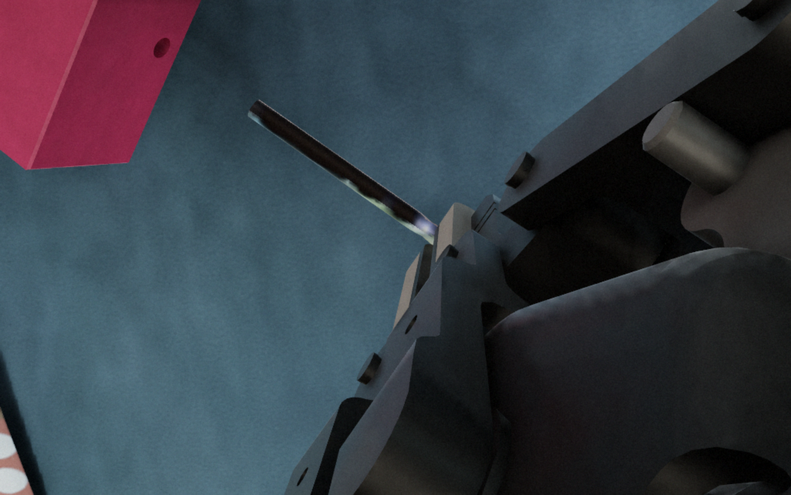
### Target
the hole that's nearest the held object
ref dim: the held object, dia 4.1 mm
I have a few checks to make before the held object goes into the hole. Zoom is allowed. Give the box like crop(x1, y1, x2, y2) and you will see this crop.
crop(30, 0, 390, 360)
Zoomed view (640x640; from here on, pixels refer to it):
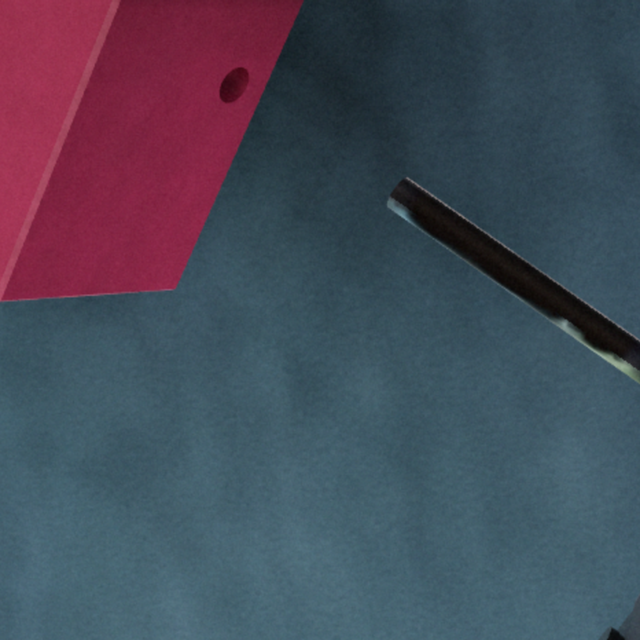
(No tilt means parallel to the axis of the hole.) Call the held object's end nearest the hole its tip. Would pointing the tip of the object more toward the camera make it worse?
Yes
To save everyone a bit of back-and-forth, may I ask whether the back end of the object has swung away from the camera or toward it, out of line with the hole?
Away
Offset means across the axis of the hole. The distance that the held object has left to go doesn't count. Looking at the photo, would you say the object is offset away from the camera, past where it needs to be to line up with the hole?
No
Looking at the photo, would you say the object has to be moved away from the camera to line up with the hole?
Yes
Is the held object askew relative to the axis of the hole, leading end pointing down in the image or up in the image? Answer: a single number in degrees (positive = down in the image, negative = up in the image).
0.0
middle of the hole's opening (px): (234, 85)
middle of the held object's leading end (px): (397, 192)
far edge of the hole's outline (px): (244, 92)
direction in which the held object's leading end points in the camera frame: [-0.82, -0.57, 0.04]
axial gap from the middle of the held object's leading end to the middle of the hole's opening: 27.6 mm
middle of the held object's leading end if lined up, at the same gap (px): (405, 205)
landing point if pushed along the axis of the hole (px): (223, 70)
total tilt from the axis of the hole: 11.2°
